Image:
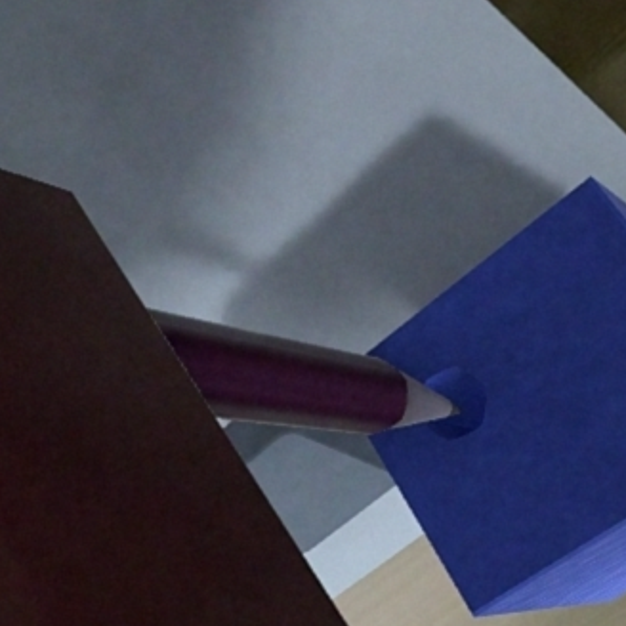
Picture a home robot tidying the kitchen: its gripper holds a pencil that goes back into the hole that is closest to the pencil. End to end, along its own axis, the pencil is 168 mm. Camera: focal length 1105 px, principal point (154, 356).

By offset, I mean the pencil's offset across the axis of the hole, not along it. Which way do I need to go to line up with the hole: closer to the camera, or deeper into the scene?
Deeper into the scene.

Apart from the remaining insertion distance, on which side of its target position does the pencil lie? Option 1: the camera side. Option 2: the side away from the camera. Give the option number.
1

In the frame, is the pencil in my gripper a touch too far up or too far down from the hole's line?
down

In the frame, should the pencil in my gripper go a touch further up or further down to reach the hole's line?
up
